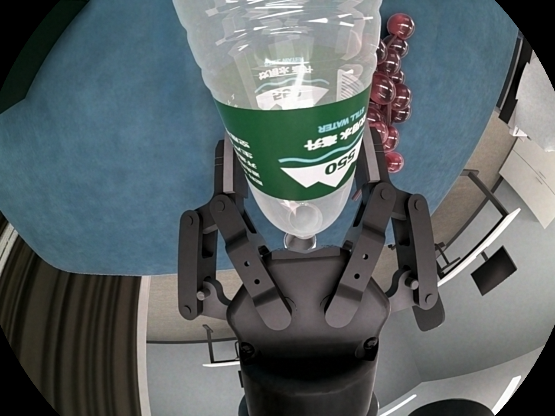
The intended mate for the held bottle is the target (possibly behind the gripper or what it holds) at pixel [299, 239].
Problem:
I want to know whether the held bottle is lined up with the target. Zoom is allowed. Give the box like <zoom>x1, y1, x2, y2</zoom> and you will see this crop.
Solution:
<zoom>230, 120, 380, 270</zoom>
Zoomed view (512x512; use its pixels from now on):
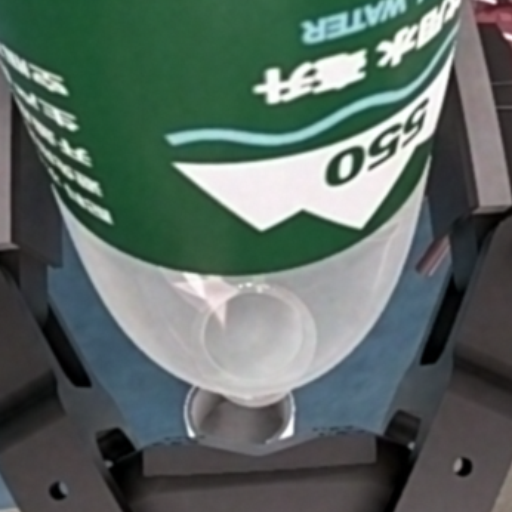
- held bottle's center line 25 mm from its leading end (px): (252, 324)
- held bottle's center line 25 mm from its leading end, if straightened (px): (251, 306)

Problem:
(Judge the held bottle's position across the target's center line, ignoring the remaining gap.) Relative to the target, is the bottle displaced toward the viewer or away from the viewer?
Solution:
Away from the viewer
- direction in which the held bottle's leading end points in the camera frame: [0.14, 0.48, 0.87]
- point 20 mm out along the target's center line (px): (235, 368)

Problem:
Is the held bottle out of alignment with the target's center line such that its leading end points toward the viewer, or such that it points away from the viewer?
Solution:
away

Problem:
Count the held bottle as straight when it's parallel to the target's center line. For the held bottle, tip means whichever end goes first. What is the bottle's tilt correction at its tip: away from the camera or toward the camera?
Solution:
The tip needs 12.5° toward the camera.
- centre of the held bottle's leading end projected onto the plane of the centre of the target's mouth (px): (256, 384)
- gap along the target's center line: 10.6 mm
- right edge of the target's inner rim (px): (287, 404)
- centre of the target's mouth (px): (239, 408)
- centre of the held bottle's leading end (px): (254, 363)
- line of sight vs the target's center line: 32.3°
